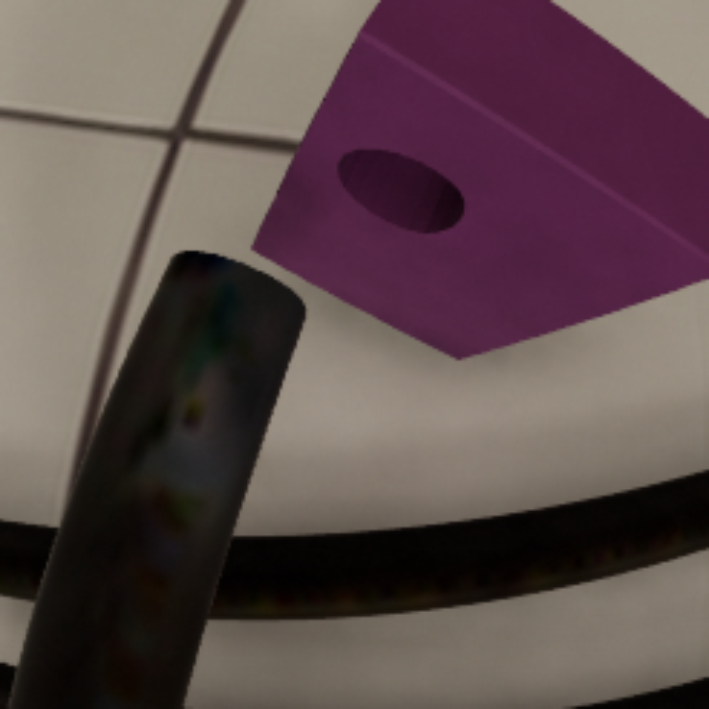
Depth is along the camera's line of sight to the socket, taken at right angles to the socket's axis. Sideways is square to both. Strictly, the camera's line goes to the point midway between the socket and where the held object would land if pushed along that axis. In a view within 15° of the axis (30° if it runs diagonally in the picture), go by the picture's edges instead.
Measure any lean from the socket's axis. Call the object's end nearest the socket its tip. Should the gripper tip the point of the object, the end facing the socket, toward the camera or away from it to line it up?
Toward the camera
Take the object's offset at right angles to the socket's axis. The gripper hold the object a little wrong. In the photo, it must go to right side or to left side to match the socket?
Right side
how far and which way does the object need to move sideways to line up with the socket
12.5 mm right
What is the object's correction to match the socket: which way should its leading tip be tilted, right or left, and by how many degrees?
Right, 5 degrees
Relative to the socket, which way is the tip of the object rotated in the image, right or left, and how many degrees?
Left, 5 degrees
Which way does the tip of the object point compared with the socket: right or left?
Left
